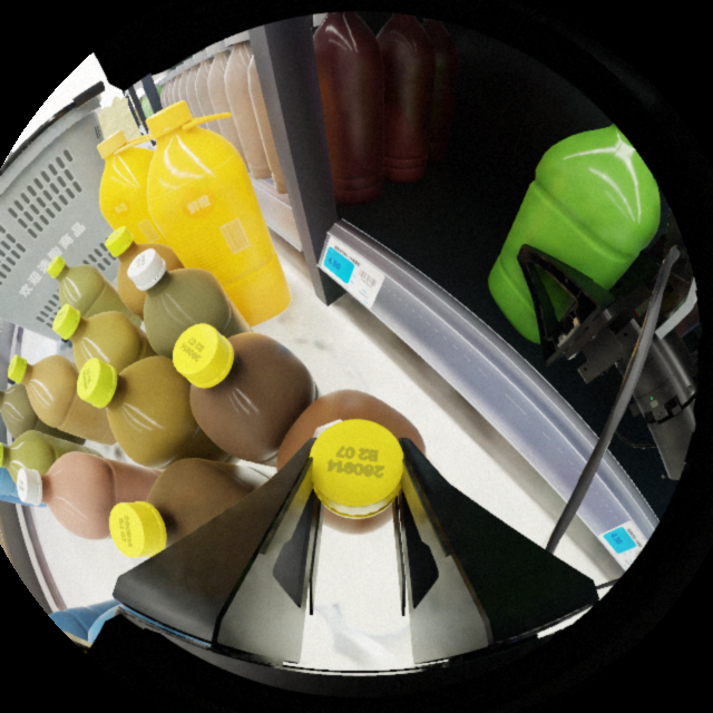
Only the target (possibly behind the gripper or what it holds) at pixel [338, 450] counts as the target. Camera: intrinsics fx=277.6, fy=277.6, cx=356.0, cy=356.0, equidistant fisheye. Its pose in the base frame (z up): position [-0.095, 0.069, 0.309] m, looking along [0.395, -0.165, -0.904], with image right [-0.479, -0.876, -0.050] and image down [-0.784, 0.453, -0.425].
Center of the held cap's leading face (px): [357, 475]
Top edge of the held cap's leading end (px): [357, 436]
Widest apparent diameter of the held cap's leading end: 89 px
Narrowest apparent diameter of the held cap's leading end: 82 px
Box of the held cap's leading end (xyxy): [312, 436, 401, 518]
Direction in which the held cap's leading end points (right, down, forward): [0.01, 0.66, 0.75]

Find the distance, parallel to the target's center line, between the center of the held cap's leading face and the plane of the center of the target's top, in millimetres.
Unclear when looking along the axis: probably 0 to 11 mm. A side view would help.
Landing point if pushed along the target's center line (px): [358, 475]
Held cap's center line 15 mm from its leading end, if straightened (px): [354, 475]

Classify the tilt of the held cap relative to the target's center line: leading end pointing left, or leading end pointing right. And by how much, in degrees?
Left, 2°

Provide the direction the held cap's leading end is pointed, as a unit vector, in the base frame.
[-0.23, 0.16, -0.96]

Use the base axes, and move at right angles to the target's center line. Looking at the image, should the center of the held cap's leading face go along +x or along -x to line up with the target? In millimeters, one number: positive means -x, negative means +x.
-12.6

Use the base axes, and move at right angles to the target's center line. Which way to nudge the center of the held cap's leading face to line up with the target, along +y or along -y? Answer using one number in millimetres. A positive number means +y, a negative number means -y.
1.9

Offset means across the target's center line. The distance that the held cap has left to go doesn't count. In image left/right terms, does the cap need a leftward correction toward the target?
Yes

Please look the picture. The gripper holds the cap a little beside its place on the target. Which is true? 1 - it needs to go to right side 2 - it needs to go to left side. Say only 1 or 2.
2

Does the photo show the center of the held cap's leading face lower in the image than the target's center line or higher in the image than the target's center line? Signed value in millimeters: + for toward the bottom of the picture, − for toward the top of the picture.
10.1

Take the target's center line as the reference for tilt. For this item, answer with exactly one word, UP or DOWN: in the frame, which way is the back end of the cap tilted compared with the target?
UP

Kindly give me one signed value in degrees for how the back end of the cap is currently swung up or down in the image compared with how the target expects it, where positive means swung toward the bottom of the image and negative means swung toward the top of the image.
-16°

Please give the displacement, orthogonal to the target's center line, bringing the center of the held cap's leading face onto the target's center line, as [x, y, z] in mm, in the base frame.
[12.6, 1.9, 0.0]
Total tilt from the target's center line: 16°
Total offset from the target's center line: 12.7 mm
